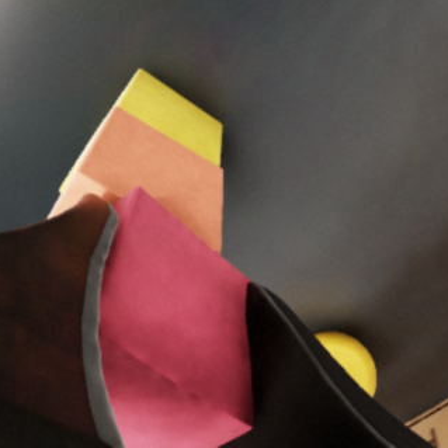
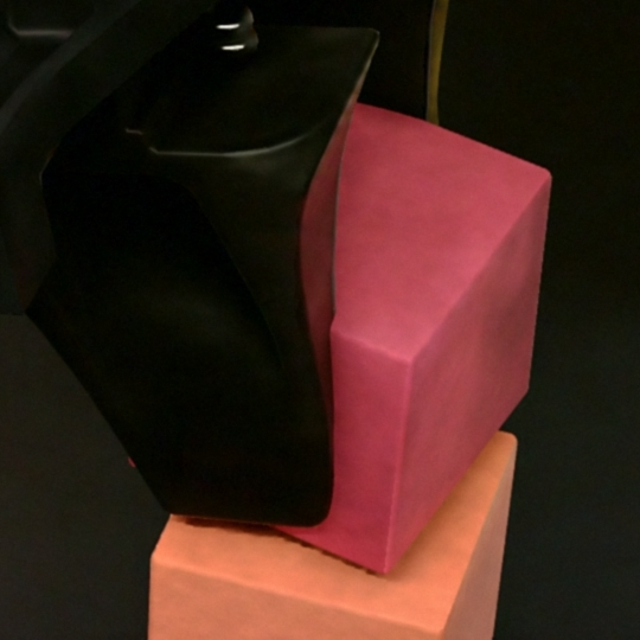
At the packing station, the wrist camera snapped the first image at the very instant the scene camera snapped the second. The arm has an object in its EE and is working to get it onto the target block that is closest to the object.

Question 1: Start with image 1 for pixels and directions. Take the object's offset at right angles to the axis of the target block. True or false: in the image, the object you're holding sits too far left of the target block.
False
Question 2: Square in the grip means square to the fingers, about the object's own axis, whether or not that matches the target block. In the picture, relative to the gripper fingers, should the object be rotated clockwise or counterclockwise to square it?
It should be rotated counterclockwise.
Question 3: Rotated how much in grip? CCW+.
-12°
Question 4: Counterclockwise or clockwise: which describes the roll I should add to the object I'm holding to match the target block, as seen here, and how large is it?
Counterclockwise, 13°.
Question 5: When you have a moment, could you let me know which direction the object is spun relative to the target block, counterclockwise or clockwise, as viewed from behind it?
Clockwise
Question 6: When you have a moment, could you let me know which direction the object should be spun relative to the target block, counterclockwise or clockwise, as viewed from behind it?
Counterclockwise
